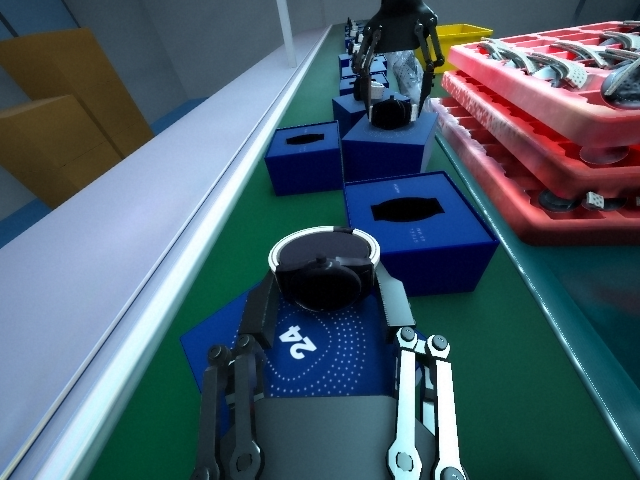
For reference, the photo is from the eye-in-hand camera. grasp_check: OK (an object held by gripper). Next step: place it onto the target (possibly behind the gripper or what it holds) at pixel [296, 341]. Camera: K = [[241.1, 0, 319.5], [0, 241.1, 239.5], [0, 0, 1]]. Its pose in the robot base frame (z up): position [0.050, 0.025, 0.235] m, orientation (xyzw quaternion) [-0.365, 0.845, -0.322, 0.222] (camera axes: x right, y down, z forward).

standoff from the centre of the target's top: 12.8 mm
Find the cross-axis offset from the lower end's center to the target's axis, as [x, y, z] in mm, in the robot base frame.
[3.4, 27.7, 0.0]
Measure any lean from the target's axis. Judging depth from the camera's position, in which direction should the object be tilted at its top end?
Toward the camera's position
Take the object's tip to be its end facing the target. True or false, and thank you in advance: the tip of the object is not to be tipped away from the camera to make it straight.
False
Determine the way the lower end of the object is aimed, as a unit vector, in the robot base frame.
[-0.06, 0.09, -0.99]
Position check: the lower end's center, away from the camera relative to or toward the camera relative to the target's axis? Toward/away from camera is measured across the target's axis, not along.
away
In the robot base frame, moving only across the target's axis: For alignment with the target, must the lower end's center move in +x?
yes
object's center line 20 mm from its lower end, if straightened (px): (324, 292)
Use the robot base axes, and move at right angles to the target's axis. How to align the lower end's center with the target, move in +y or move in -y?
+y
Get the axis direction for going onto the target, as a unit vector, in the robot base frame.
[0.00, 0.00, -1.00]
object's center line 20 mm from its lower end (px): (325, 289)
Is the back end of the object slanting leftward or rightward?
It slants rightward.
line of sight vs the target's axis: 26°
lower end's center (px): (328, 308)
